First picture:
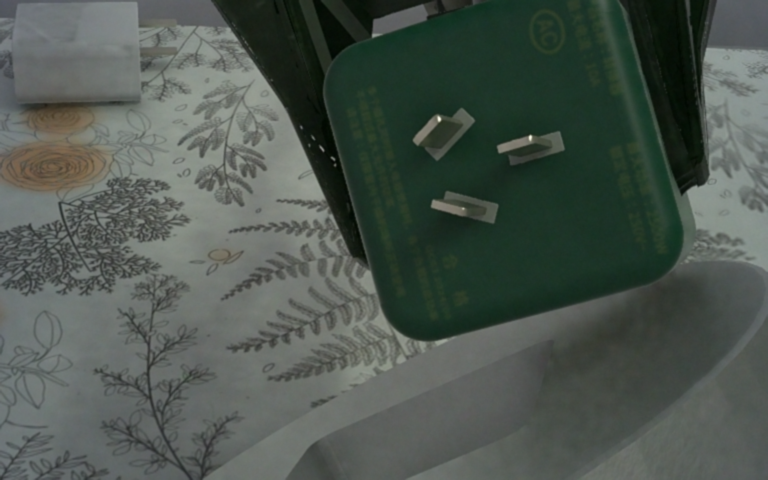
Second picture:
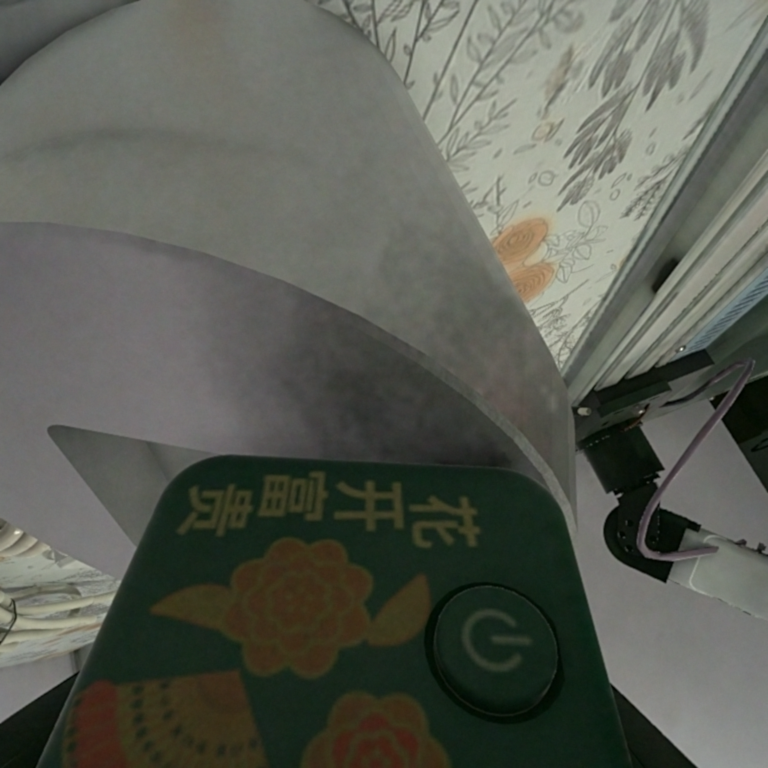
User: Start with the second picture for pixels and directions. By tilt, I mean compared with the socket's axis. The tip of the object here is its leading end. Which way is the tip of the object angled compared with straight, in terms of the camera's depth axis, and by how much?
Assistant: Away from the camera, 12°
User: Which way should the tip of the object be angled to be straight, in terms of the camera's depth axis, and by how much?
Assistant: Toward the camera, 12°
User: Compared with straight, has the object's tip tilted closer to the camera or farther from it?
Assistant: Farther from the camera.
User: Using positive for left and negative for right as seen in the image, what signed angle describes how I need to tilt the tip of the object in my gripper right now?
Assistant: -6°
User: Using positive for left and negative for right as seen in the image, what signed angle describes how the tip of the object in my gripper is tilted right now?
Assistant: 6°
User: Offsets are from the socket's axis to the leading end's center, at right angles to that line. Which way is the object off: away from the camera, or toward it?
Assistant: toward
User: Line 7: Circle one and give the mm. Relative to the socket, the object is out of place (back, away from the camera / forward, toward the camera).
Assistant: Forward, toward the camera, 25 mm
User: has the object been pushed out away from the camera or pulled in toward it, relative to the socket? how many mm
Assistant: pulled in toward the camera, 25 mm
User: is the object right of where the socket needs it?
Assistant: yes
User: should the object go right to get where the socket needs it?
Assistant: no
